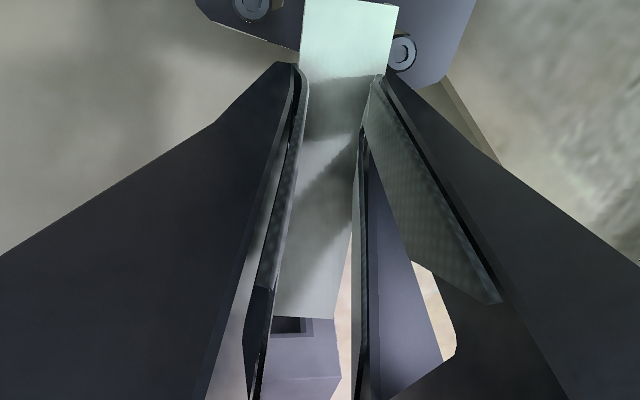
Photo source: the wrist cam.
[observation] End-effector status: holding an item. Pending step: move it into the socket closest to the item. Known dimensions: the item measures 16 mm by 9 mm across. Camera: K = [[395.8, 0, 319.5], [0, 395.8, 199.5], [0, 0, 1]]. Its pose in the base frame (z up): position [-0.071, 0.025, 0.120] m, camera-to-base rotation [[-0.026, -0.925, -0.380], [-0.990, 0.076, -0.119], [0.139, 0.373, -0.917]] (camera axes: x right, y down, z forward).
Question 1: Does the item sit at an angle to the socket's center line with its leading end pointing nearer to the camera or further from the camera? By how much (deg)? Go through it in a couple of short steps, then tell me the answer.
Leading end at (302, 304)
50 mm back along its center line: (330, 129)
If it were straight, that would be at (334, 171)
The difference has a component of 49.8 px further from the camera
At about 3.27 px/mm, that's 49.8 / 3.27 = 15.2 mm
Its back end leans asin(15.2 / 50) = 18° that way, so its leading end points nearer to the camera
Final answer: 18° nearer

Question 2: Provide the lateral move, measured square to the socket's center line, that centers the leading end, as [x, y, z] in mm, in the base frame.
[3.4, 5.6, -5.6]

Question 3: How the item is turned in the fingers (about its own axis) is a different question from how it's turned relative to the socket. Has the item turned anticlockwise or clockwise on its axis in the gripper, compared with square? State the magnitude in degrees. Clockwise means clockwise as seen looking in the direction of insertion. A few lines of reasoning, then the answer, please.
Across its leading end, its midline runs from (273, 302) to (331, 306)
Square in the fingers, that would run from (273, 302) to (331, 307)
So it's rolled about 2° anticlockwise
Final answer: 2° anticlockwise

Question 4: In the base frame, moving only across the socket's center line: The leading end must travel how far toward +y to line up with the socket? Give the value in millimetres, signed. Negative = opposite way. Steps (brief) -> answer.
Move to the right ≈ -7.1 mm, along [-0.21, -0.96, 0.18]
Move further from the camera ≈ 5.0 mm, along [0.40, -0.25, -0.88]
y: -7.1 × -0.96 + 5.0 × -0.25 = 5.6 mm
Final answer: 5.6

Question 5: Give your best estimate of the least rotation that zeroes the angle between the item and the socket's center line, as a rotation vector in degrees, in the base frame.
[-3, -18, 1]

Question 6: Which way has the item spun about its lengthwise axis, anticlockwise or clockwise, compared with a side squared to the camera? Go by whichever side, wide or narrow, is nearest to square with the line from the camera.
Anticlockwise

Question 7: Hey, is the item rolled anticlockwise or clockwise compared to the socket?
Clockwise

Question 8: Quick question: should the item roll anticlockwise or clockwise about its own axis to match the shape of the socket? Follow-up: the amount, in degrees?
5° anticlockwise

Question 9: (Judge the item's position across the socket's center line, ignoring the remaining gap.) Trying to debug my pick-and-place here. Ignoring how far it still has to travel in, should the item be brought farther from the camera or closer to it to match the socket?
Farther

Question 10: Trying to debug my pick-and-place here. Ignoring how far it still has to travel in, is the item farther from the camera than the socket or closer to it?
Closer

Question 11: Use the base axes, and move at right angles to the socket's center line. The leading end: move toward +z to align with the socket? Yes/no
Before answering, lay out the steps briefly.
Move to the right ≈ -7.1 mm, along [-0.21, -0.96, 0.18]
Move further from the camera ≈ 5.0 mm, along [0.40, -0.25, -0.88]
z: -7.1 × 0.18 + 5.0 × -0.88 = -5.7 mm
Final answer: No
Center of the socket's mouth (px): (275, 315)
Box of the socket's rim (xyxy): [245, 298, 306, 334]
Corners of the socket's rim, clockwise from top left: (246, 299), (303, 298), (306, 332), (245, 334)
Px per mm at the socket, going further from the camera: 3.0
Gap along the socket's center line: 19.2 mm
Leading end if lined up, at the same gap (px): (280, 284)
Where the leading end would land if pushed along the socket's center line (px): (295, 334)
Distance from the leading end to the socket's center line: 8.6 mm
